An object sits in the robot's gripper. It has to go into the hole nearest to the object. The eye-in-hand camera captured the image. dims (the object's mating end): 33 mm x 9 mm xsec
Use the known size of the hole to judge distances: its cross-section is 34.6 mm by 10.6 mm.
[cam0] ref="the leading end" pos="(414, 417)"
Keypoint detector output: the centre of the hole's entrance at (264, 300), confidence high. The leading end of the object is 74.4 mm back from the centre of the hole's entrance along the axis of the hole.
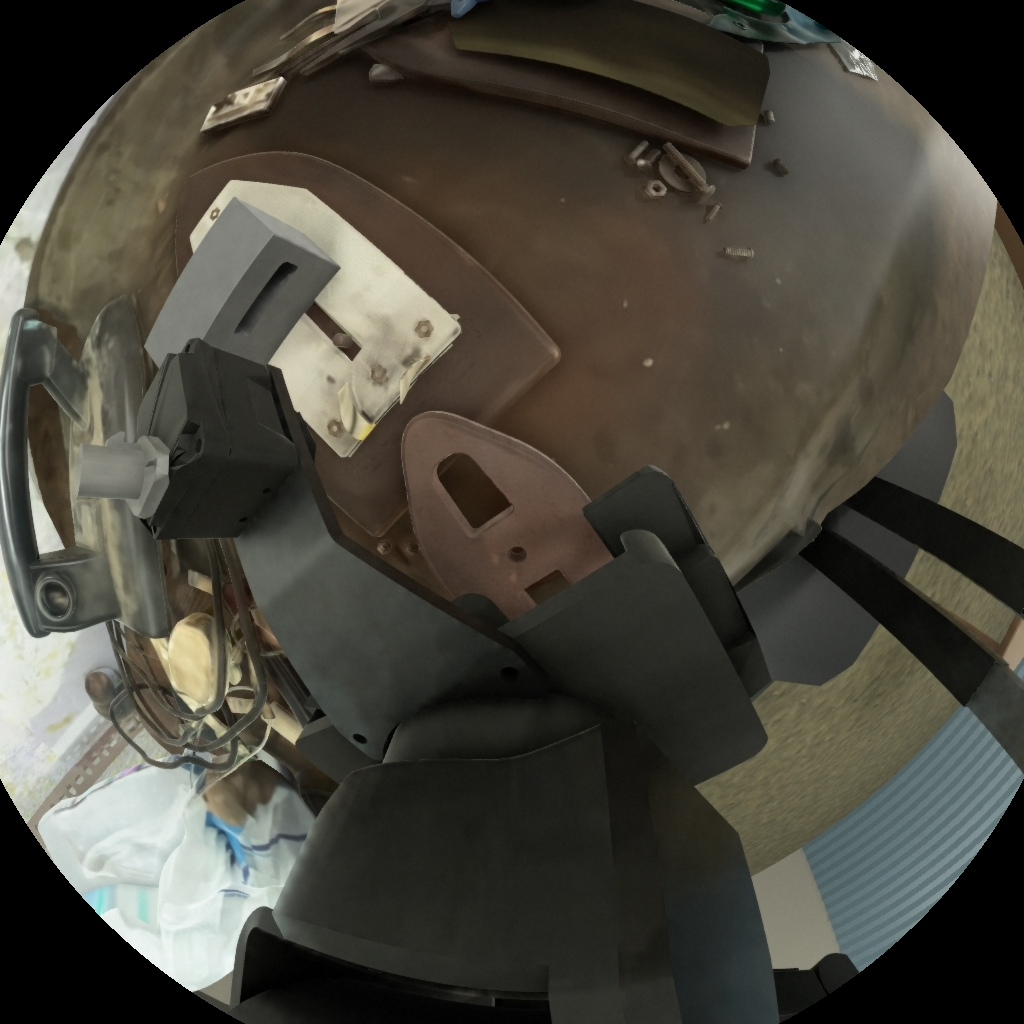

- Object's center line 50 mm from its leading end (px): (490, 517)
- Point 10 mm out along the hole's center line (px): (278, 314)
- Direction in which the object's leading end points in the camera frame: [-0.58, -0.77, -0.26]
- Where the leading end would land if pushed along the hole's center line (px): (297, 299)

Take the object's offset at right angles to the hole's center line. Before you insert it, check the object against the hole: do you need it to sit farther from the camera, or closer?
Closer

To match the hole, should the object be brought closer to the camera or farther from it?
Closer

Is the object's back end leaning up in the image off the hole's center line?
No

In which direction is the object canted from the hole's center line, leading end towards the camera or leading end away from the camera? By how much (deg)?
Towards, 4.0°

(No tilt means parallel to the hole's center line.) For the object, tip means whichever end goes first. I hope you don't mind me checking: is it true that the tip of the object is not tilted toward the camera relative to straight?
No

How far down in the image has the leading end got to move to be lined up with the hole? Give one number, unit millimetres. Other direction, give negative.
10

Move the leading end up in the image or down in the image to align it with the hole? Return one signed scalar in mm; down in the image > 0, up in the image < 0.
10
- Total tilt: 8.4°
